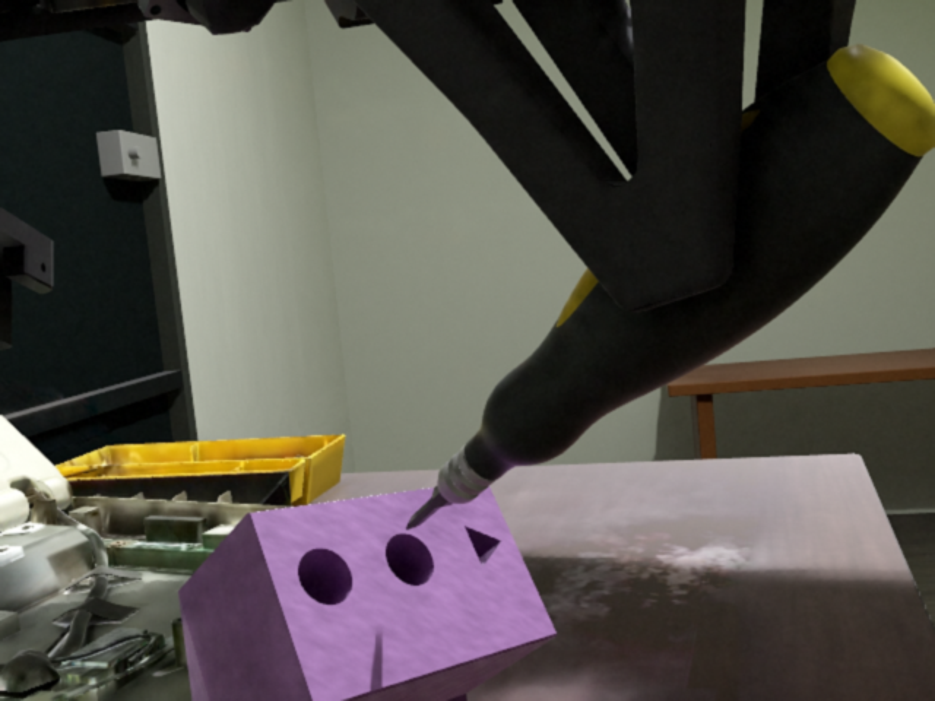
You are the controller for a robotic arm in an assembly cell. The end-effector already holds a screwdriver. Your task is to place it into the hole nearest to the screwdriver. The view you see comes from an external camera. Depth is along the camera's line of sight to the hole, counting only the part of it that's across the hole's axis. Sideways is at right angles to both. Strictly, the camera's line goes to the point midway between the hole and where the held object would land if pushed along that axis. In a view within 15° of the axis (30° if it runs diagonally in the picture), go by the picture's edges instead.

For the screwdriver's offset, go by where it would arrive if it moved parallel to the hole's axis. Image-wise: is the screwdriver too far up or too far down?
Too far up
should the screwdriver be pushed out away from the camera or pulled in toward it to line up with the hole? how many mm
pushed out away from the camera, 3.5 mm
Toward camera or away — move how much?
3.5 mm away from the camera.
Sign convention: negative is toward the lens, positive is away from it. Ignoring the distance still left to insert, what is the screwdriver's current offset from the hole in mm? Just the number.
-3.5
